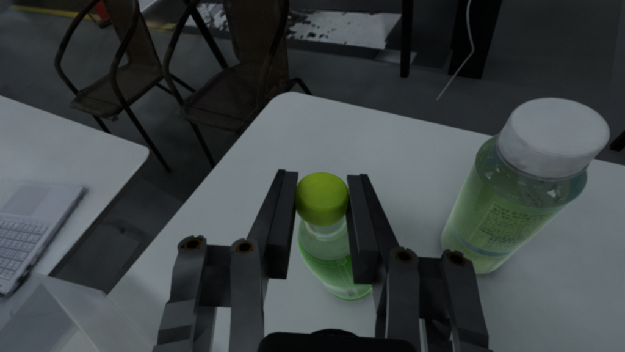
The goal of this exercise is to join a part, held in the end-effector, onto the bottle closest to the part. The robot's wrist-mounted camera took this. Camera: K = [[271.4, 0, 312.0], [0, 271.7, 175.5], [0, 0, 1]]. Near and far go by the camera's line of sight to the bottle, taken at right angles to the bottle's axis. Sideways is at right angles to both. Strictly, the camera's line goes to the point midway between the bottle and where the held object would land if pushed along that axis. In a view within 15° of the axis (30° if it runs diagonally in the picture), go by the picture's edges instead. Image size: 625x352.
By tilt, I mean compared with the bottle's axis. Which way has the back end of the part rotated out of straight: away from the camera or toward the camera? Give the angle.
Away from the camera, 6°
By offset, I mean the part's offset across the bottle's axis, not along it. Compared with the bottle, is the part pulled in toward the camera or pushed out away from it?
Pulled in
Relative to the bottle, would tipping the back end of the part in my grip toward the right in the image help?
No
